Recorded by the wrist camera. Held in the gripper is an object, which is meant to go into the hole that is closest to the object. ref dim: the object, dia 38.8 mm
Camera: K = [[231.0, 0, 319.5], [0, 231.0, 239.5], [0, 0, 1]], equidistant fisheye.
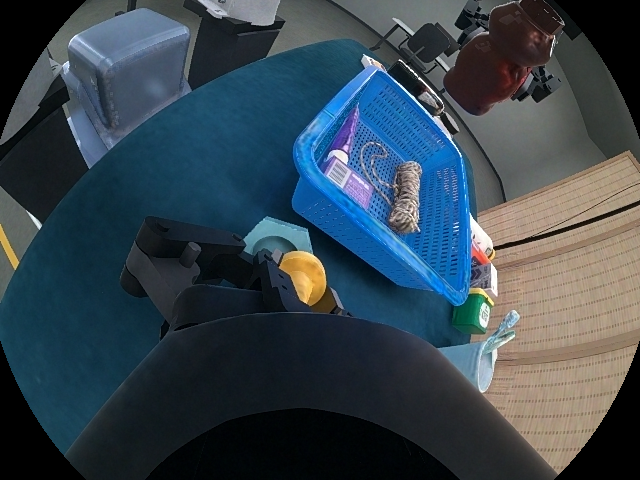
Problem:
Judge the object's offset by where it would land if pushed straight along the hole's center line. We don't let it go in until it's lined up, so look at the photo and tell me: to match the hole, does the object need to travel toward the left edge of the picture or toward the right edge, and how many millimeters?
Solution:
Toward the left edge, 21 mm
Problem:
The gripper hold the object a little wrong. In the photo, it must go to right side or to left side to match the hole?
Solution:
Left side
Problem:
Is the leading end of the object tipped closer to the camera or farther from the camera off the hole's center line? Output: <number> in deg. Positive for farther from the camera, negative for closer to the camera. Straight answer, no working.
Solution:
1.3
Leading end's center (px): (298, 275)
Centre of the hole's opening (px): (274, 262)
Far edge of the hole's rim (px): (267, 284)
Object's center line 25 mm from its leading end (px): (296, 289)
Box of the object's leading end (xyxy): [273, 250, 324, 298]
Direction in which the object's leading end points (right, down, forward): [-0.03, -0.21, 0.98]
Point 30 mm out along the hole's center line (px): (267, 276)
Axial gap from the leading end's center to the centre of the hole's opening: 10 mm
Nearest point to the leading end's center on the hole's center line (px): (272, 266)
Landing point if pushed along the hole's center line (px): (299, 270)
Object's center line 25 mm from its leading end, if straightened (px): (296, 289)
